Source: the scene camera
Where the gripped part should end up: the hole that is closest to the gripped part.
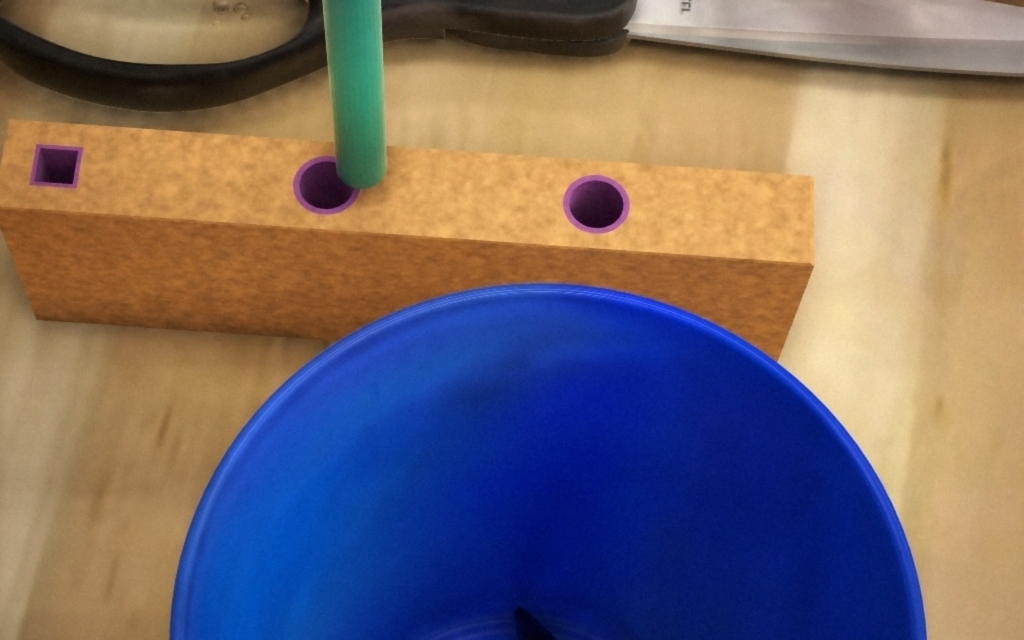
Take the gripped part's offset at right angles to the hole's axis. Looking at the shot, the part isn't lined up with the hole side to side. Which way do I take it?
Left

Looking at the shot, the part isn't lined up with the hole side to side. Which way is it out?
Right

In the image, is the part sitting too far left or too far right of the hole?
Right
